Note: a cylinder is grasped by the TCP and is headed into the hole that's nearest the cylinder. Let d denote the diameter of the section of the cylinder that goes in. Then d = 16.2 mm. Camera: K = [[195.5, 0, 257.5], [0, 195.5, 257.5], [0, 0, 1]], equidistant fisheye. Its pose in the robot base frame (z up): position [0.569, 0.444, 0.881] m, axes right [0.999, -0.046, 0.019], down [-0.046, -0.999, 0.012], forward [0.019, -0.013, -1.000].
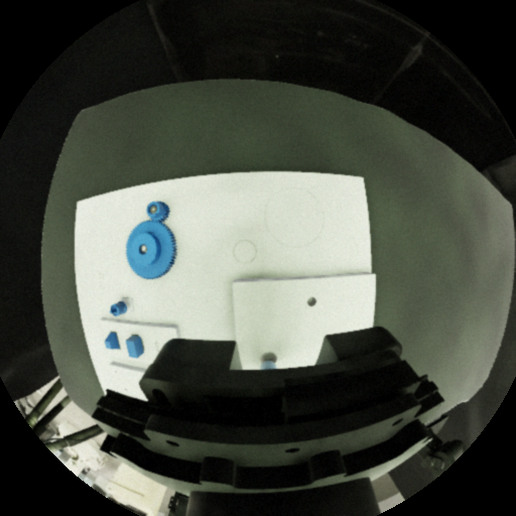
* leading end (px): (268, 368)
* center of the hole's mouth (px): (268, 359)
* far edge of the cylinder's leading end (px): (269, 375)
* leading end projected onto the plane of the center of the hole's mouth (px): (267, 360)
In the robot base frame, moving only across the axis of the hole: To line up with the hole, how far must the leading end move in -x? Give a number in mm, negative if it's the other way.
-1.6
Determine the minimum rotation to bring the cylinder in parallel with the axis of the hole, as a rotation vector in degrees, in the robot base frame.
[16, 1, 0]
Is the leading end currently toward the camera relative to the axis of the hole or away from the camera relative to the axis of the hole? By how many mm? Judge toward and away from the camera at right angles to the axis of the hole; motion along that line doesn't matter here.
away, 1.8 mm
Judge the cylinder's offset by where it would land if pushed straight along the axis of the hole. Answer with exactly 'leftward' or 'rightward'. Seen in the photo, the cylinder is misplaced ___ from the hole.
leftward
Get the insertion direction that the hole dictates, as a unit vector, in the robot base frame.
[0.00, 0.00, -1.00]
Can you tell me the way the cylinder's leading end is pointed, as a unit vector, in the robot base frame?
[0.02, -0.28, -0.96]
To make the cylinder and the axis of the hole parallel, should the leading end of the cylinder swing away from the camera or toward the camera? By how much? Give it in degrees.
Can't tell exactly from this view: somewhere between 38° toward and 7° toward. A closer look or another angle would help.
